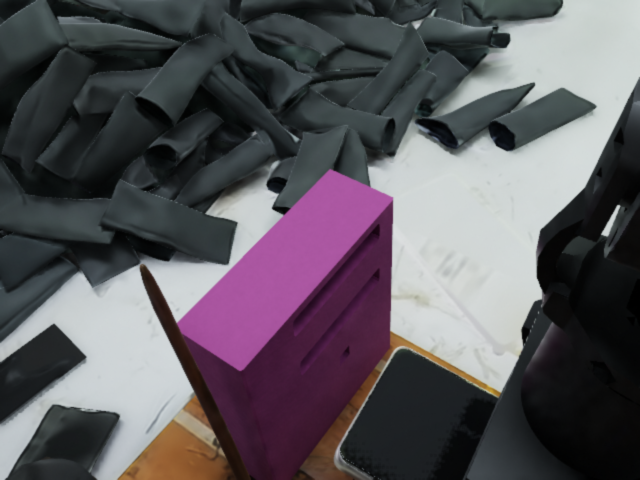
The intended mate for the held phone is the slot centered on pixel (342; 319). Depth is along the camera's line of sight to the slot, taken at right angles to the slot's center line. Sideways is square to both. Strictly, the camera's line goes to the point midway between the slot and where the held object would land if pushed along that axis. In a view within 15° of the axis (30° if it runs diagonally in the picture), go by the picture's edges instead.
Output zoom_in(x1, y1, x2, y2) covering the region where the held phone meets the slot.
zoom_in(200, 100, 580, 480)
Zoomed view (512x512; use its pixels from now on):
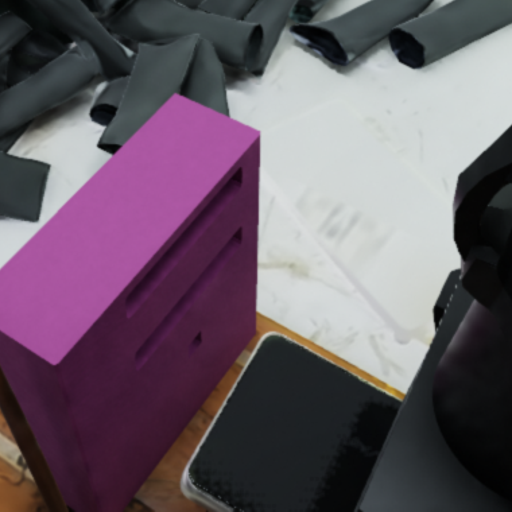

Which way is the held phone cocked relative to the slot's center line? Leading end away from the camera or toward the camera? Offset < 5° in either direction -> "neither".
toward

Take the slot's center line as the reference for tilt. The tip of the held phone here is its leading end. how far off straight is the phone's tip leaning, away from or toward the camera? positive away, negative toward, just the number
-12°

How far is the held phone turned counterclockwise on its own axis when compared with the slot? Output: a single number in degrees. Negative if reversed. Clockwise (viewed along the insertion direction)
-1

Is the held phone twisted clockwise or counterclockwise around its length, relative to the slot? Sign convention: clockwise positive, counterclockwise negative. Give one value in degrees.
1

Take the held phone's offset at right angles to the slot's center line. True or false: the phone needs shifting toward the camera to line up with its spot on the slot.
False

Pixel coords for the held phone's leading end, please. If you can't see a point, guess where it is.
(221,404)

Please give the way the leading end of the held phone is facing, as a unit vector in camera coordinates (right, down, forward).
[-0.86, -0.45, 0.24]

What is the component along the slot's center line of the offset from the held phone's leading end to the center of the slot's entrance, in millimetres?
34.6 mm

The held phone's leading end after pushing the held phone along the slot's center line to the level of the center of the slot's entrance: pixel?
(150,360)
